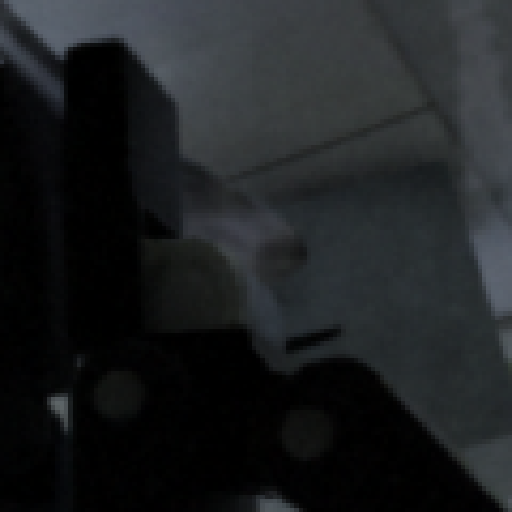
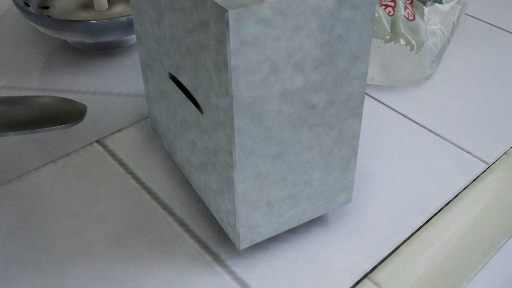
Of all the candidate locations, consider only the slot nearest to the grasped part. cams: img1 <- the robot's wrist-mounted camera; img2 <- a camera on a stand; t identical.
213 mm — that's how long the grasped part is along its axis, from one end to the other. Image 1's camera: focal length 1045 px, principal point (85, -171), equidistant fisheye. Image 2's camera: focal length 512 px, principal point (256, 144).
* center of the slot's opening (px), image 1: (284, 347)
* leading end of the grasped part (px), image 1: (274, 281)
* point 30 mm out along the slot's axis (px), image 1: (250, 281)
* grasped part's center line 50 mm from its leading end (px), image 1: (189, 201)
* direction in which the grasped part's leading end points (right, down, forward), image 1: [0.42, 0.61, 0.67]
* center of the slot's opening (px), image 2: (184, 90)
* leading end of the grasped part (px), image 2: (86, 107)
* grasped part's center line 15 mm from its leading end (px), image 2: (30, 112)
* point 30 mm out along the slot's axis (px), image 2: (85, 117)
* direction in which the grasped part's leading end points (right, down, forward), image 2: [0.81, -0.12, 0.58]
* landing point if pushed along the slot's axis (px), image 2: (178, 82)
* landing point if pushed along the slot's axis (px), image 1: (305, 343)
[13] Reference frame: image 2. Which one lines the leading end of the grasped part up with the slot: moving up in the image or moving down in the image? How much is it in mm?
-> down, 2.7 mm
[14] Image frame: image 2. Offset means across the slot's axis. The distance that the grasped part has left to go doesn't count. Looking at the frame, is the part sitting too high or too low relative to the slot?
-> Too high
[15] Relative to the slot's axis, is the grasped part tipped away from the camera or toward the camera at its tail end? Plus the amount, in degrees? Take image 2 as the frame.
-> toward, 11°
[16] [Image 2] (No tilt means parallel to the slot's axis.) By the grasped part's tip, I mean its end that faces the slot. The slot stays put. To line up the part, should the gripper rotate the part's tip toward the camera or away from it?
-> Rotate the tip 11° toward the camera.
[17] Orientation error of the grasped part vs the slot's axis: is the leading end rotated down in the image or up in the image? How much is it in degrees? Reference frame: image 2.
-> down, 10°
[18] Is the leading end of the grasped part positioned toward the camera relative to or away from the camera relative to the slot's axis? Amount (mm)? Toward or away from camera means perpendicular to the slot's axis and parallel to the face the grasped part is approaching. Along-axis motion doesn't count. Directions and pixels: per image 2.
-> away, 3.9 mm
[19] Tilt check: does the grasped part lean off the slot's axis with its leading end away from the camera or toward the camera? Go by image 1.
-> away
